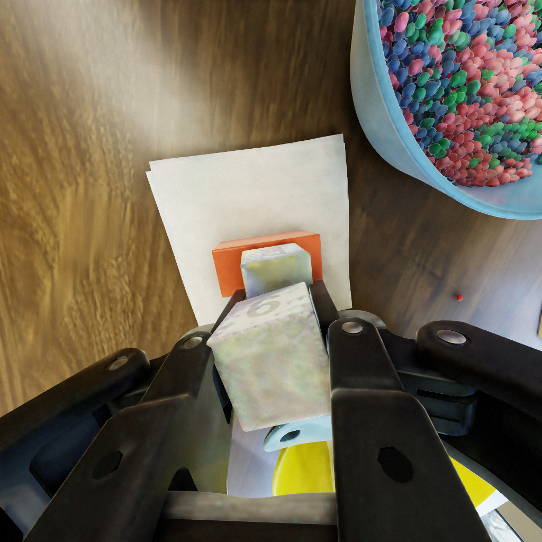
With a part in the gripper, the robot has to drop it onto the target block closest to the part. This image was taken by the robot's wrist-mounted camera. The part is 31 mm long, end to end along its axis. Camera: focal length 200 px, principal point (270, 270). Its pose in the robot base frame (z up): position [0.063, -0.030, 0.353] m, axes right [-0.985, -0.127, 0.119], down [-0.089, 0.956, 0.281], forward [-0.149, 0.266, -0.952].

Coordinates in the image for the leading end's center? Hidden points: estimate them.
(280, 324)
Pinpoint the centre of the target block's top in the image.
(280, 291)
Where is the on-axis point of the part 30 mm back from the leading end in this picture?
(276, 377)
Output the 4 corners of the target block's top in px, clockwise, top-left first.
(239, 264), (311, 252), (316, 315), (252, 327)
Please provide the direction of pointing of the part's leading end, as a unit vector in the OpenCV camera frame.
[0.09, -0.20, 0.98]
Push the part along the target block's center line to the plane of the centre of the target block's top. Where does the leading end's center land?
(278, 315)
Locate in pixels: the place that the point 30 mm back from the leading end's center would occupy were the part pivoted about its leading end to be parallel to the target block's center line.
(299, 385)
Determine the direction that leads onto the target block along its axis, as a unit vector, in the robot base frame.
[0.00, 0.00, -1.00]
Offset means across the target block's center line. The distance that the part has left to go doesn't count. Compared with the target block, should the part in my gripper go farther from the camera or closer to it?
It should go closer to the camera.
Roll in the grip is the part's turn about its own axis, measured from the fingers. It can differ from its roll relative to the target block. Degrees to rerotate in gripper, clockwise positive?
+10°
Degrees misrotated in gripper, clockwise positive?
-10°
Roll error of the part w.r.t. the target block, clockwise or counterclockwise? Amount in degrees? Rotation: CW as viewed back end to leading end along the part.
Counterclockwise, 11 deg
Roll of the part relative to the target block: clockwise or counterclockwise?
Counterclockwise
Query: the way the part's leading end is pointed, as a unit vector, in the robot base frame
[-0.22, 0.06, -0.97]
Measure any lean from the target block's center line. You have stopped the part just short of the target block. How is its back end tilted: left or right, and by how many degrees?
Left, 10°
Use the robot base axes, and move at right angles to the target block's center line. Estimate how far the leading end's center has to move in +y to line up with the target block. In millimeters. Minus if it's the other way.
-11
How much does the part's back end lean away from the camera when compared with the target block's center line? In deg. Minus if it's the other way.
-9
